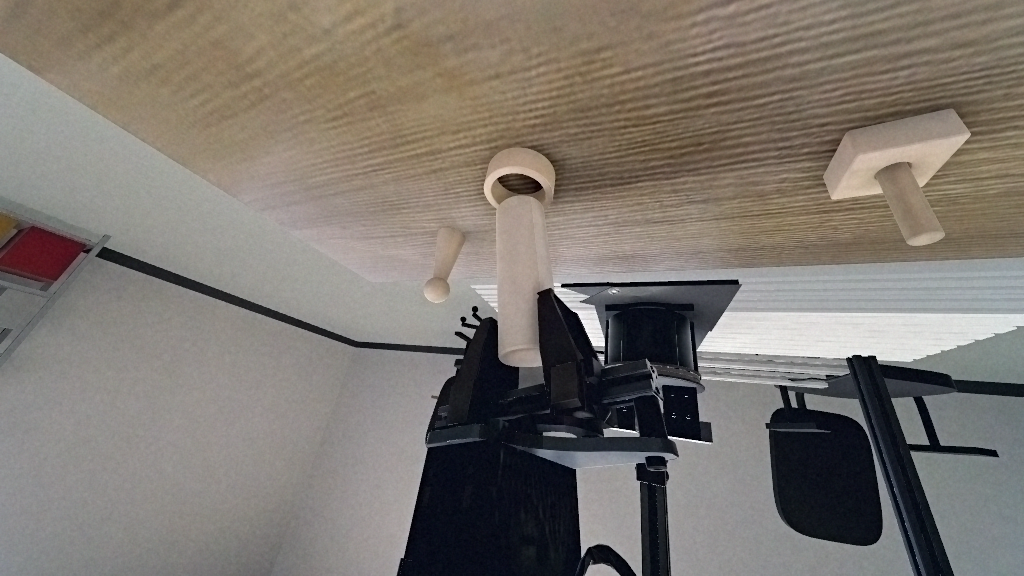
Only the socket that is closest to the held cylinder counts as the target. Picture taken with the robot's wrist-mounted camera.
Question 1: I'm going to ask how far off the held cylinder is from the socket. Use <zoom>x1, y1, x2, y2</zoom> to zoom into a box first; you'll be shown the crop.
<zoom>340, 110, 650, 420</zoom>
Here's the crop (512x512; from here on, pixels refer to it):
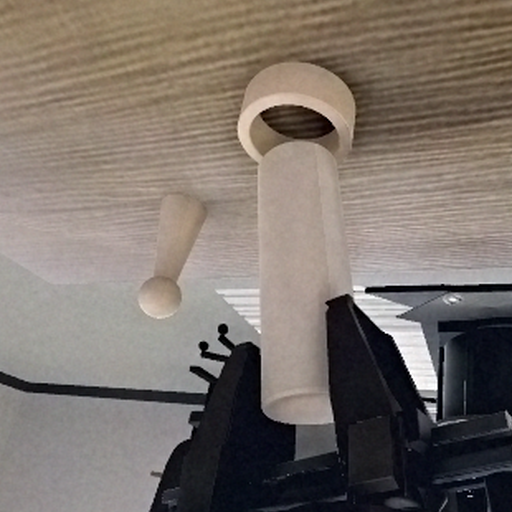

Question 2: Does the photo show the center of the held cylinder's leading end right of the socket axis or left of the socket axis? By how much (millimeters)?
right, 3.1 mm

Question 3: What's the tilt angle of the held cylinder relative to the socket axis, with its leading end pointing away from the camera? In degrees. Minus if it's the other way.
7

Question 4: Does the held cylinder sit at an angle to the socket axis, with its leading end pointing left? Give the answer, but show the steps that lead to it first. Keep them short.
Leading end at (297, 171)
50 mm back along its center line: (306, 287)
If it were straight, that would be at (276, 293)
The difference has a component of 27.7 px right
At about 3.12 px/mm, that's 27.7 / 3.12 = 8.9 mm
Its rear end leans asin(8.9 / 50) = 10° that way, so its leading end points left
So: yes

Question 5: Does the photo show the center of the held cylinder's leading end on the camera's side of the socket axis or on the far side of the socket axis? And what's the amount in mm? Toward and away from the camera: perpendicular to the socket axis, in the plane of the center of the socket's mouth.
far side, 10.0 mm

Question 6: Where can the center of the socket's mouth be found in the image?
(294, 140)

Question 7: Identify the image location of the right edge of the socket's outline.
(338, 148)

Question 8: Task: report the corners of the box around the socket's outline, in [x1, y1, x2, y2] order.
[249, 105, 338, 169]

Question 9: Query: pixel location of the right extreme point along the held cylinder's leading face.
(336, 173)

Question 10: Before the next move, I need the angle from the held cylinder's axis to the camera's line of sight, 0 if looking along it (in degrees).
45 deg

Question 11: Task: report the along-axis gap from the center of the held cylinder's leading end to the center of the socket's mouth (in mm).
5.3 mm

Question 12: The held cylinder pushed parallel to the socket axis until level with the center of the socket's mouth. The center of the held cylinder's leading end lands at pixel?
(299, 160)

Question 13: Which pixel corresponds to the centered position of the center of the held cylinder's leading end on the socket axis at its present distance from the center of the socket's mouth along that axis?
(291, 151)
